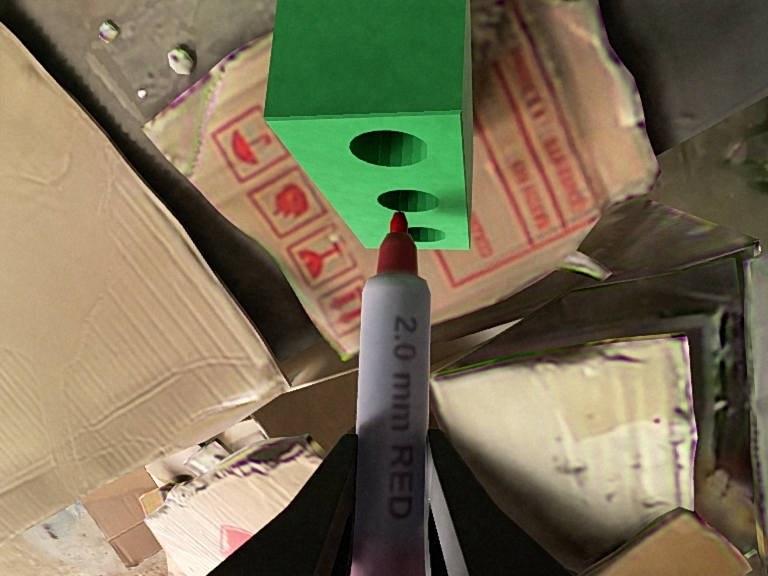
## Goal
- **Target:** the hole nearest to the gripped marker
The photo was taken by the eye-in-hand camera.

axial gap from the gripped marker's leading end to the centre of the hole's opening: 2.6 mm
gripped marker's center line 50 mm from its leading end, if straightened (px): [386, 425]
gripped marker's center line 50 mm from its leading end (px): [392, 425]
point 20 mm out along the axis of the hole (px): [403, 282]
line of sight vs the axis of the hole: 70°
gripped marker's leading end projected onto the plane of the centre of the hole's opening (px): [400, 201]
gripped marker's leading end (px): [399, 211]

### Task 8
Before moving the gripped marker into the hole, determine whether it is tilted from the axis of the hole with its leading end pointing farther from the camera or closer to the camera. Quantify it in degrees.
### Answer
closer, 1°
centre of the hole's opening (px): [408, 201]
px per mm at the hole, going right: 4.2

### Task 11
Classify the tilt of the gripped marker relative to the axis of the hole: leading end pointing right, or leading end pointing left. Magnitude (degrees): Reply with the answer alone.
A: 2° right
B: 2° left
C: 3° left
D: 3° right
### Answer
B
